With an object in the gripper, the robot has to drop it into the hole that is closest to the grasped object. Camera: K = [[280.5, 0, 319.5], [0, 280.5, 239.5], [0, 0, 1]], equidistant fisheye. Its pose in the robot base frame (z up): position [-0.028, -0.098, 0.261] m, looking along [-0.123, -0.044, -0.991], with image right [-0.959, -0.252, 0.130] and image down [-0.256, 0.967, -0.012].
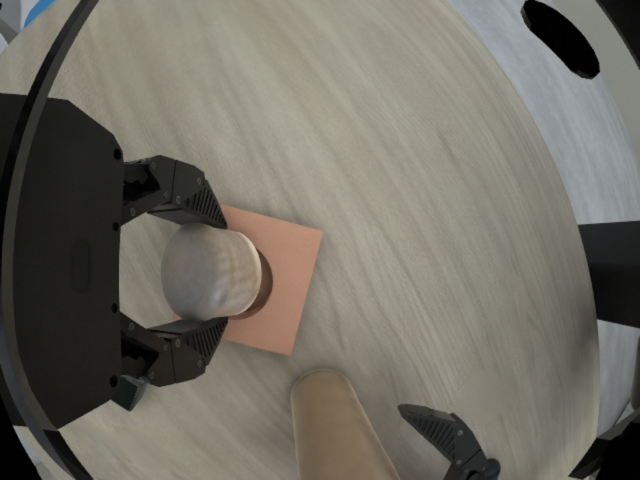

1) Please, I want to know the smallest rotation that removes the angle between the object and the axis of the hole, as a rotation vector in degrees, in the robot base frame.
[3, -31, 0]
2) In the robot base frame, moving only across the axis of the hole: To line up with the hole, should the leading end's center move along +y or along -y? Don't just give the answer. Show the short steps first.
Move right ≈ 0.1 mm, along [-0.97, -0.25, 0.00]
Move toward the bottom of the picture ≈ 8.0 mm, along [-0.25, 0.97, 0.00]
y: 0.1 × -0.25 + 8.0 × 0.97 = 7.7 mm
Final answer: +y
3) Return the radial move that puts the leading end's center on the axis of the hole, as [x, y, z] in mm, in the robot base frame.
[-2.2, 7.7, 0.0]
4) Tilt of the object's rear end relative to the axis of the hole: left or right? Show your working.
Leading end at (228, 273)
30 mm back along its center line: (199, 272)
If it were straight, that would be at (219, 277)
The difference has a component of 21.8 px left
At about 1.41 px/mm, that's 21.8 / 1.41 = 15.5 mm
Its rear end leans asin(15.5 / 30) = 31° that way, so its leading end points right
Final answer: Left
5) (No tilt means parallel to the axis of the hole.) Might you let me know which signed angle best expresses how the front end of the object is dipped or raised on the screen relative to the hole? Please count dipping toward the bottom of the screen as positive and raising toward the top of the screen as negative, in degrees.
+5°
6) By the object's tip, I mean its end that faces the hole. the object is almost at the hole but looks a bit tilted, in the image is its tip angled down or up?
its tip is angled down.
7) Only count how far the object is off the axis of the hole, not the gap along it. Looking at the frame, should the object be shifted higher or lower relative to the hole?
Lower
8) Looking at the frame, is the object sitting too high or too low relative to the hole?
Too high
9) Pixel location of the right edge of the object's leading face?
(262, 273)
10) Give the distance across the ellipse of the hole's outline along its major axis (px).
81
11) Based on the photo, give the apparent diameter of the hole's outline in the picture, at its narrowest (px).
77
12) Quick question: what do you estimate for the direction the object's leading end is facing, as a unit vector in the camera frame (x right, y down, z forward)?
[0.40, 0.10, 0.91]
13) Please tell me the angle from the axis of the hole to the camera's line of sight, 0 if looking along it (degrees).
13
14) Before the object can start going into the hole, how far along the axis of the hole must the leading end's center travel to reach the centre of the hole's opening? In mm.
Unclear from nearly end-on: about 0 to 21 mm. A side view would settle it.
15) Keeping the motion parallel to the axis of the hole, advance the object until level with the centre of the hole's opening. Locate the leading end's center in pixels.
(232, 270)
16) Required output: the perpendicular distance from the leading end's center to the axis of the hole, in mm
8.0
